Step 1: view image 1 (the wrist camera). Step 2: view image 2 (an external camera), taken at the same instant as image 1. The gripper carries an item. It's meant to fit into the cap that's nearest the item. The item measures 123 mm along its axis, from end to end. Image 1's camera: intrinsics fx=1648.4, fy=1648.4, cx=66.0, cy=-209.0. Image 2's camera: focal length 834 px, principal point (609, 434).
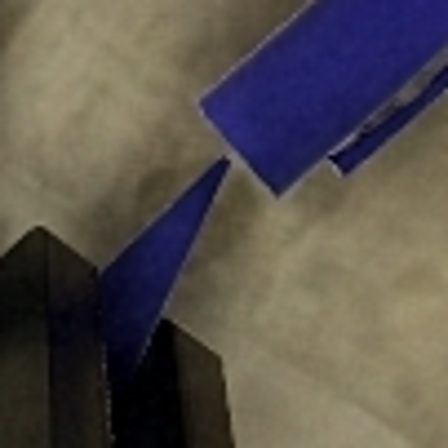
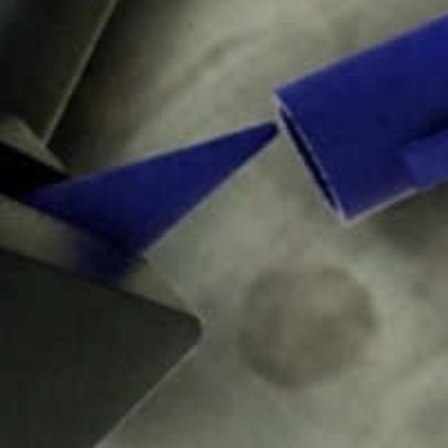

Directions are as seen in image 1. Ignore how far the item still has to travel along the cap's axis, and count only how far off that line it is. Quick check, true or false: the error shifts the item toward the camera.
True
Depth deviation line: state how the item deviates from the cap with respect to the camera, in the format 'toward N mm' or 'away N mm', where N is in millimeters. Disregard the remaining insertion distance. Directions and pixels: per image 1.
toward 3.6 mm
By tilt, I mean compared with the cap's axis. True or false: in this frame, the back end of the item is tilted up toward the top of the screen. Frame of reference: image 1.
False
